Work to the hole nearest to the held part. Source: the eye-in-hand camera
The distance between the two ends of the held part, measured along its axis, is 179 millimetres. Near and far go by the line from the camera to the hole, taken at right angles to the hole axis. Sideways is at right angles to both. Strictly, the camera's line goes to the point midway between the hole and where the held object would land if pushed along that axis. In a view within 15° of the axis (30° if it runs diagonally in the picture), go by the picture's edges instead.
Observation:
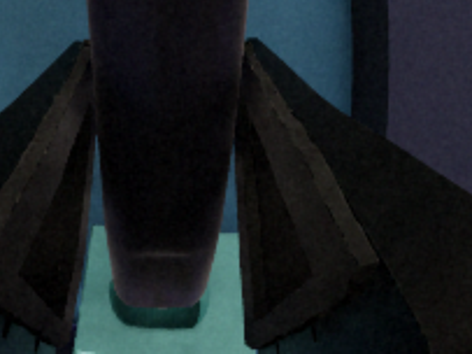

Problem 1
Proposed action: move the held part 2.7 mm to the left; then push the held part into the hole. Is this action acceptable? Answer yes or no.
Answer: No. That move goes the wrong way. Swing the held part's tail end 10° to the right, pivoting on its leading end. Move the held part 2.7 mm to the right. Then slide it straight in.
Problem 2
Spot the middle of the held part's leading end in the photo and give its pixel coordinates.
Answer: x=160, y=276
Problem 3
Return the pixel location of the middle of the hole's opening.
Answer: x=160, y=291
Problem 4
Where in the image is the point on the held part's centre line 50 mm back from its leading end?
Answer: x=163, y=200
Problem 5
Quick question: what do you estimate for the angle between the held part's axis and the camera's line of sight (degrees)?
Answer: 26°
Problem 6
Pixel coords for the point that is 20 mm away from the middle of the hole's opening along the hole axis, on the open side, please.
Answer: x=170, y=274
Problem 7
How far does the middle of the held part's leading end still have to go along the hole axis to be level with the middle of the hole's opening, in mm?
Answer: Hard to tell at this size: roughly 4 to 22 mm. A closer look would help.
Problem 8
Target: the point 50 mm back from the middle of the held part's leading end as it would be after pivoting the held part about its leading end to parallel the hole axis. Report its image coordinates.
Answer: x=192, y=212
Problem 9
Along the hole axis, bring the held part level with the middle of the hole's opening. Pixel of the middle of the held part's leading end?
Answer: x=155, y=286
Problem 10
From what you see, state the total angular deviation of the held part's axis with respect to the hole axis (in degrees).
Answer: 10°
